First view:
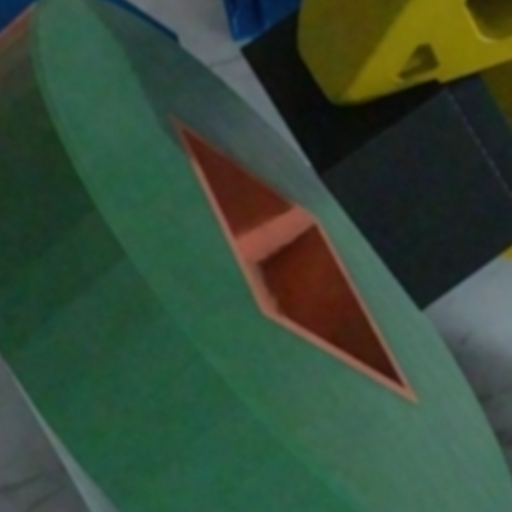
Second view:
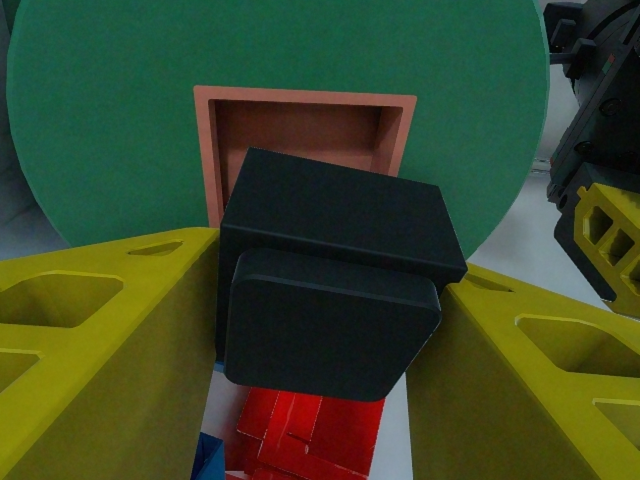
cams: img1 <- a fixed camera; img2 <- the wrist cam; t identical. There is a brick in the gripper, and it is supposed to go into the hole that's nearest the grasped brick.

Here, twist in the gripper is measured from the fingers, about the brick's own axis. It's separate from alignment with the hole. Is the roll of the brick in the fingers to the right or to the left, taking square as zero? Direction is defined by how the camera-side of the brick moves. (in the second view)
Right
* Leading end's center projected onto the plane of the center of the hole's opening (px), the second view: (317, 205)
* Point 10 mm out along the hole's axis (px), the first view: (348, 212)
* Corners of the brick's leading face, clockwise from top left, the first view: (237, 47), (336, 180), (421, 313), (318, 178)
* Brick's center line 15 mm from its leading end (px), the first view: (417, 116)
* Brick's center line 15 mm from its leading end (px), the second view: (322, 301)
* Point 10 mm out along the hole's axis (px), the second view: (309, 217)
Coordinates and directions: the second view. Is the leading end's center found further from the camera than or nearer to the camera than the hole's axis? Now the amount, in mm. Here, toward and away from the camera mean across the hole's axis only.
5.0 mm further
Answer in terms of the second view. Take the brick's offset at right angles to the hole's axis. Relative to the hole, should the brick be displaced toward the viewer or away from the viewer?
Toward the viewer
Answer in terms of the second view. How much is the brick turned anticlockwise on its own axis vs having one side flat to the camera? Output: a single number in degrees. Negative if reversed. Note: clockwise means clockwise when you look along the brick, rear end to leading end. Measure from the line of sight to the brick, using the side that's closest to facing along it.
-11
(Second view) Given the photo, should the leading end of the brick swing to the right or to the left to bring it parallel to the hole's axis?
Left
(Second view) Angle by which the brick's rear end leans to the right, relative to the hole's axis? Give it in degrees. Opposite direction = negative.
-10
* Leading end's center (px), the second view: (325, 238)
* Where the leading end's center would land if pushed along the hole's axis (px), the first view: (270, 228)
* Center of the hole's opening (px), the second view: (303, 187)
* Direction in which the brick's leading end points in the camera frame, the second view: [0.04, -0.67, 0.75]
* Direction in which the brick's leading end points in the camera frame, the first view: [-0.82, 0.57, -0.07]
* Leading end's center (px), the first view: (328, 179)
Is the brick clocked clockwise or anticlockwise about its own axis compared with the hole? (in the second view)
Clockwise
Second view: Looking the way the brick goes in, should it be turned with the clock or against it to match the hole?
Against it
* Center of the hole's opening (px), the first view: (294, 258)
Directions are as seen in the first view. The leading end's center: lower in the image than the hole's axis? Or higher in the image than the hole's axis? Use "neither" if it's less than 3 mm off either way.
Higher
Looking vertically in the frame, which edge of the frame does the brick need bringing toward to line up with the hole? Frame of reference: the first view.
The bottom edge
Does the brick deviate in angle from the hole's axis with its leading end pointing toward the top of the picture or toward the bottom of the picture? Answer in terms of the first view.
Up
